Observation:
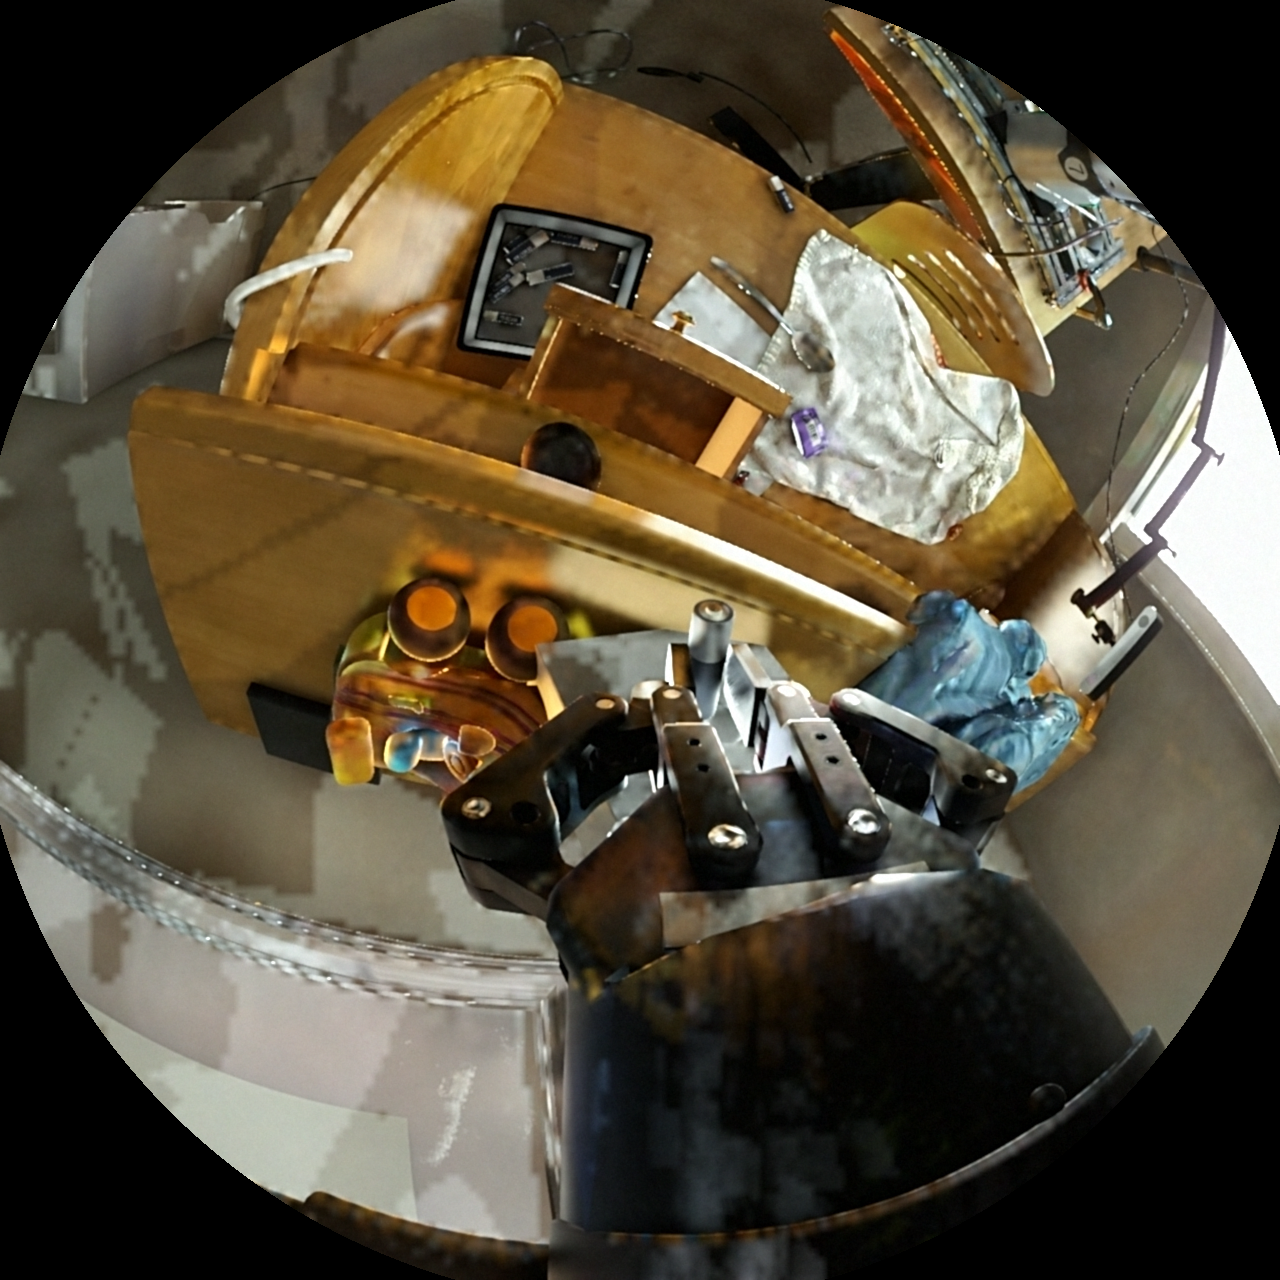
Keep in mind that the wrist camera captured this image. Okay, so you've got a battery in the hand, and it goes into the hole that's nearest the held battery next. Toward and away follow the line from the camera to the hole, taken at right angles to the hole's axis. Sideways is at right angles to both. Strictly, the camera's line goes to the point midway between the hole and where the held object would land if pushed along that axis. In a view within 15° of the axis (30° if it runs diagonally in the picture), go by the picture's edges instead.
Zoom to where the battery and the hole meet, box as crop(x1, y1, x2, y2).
crop(580, 580, 780, 780)
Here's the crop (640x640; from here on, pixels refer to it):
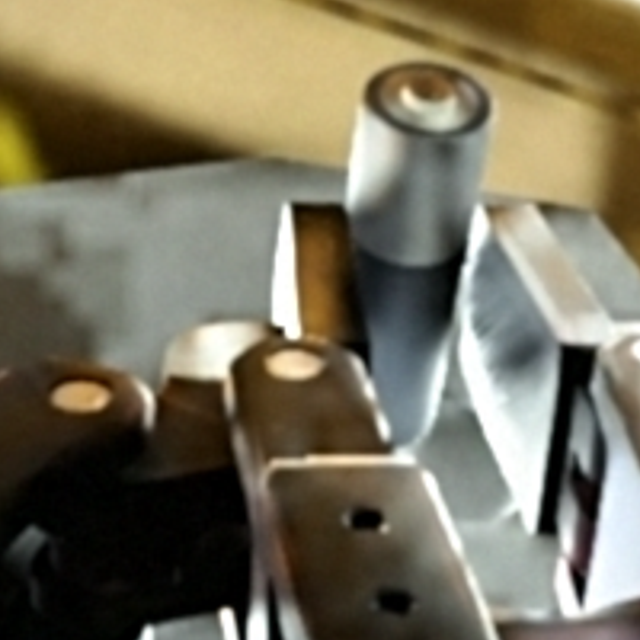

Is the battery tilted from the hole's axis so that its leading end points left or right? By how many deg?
14° right

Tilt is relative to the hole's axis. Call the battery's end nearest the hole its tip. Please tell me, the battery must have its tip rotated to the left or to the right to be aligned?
To the left.
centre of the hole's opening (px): [457, 459]
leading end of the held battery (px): [377, 411]
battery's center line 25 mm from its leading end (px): [401, 268]
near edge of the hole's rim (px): [427, 506]
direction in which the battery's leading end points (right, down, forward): [-0.02, 0.76, 0.65]
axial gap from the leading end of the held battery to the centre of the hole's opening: 4.0 mm
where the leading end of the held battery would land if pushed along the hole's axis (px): [365, 430]
